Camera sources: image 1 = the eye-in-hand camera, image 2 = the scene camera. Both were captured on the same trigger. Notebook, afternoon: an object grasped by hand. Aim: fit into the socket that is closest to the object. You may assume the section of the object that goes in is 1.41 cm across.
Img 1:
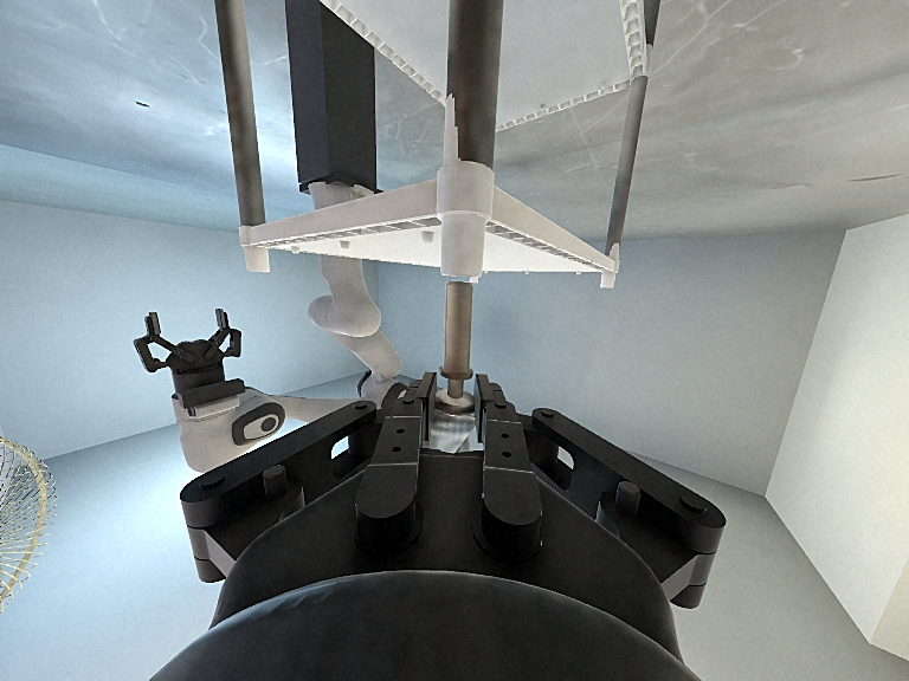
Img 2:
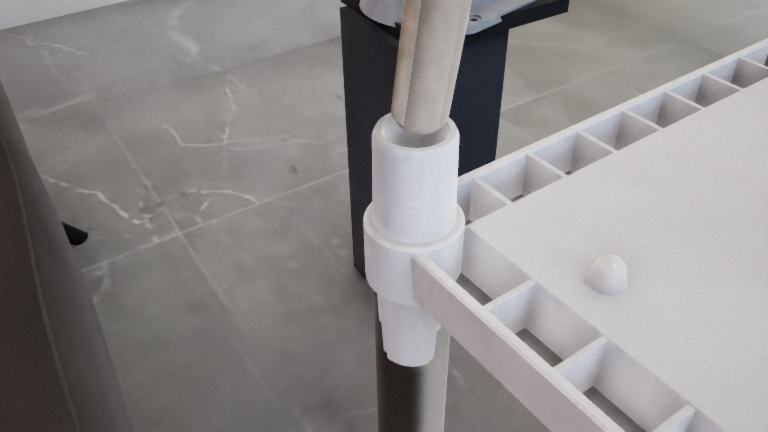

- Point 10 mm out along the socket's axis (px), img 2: (416, 89)
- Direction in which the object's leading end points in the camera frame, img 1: [0.07, -0.95, -0.31]
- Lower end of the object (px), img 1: (459, 280)

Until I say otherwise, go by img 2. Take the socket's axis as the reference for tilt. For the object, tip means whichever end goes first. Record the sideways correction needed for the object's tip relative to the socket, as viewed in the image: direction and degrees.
Right, 6°

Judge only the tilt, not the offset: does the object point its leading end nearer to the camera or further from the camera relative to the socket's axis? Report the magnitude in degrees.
1 deg further
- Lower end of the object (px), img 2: (417, 121)
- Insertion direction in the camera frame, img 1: [0.04, -0.98, -0.21]
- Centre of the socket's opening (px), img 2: (415, 128)
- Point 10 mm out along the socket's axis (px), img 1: (460, 296)
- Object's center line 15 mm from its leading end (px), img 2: (425, 62)
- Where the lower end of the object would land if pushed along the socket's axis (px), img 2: (416, 130)
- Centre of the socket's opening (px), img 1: (461, 275)
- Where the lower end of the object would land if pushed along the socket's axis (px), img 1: (459, 275)
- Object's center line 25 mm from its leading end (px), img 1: (456, 329)

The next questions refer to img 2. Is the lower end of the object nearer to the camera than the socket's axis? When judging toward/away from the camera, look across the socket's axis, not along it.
Yes
